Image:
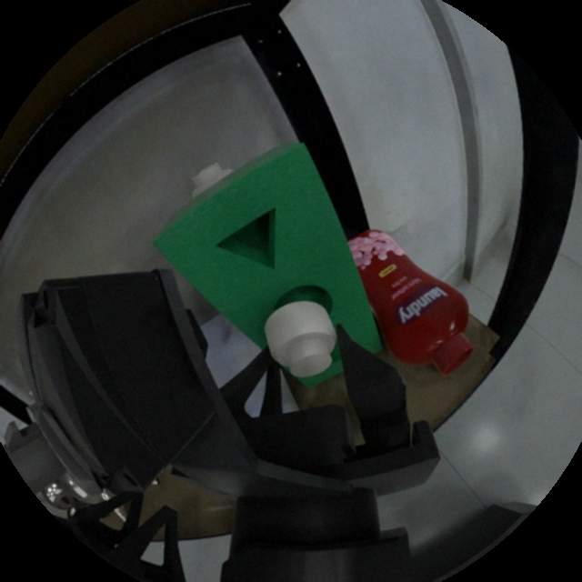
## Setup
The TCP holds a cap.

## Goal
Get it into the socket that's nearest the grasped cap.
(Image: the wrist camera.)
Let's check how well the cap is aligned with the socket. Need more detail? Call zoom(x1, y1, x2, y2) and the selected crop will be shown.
zoom(220, 270, 360, 410)
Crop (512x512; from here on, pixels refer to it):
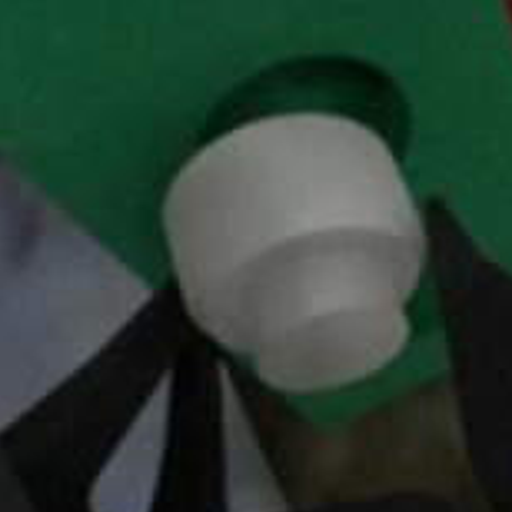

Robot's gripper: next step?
Tilt the cap's rear end 4° to the near side, pivoting on its leading end. Shift the cap 0.008 m right and 0.003 m to the far side. Then slide it straight in.

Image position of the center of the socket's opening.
(306, 150)

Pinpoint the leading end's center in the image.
(282, 202)

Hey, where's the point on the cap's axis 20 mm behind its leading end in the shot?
(311, 288)

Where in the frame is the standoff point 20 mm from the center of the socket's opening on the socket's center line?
(337, 221)

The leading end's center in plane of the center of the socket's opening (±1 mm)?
no

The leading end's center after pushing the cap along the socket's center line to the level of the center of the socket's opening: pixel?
(265, 157)
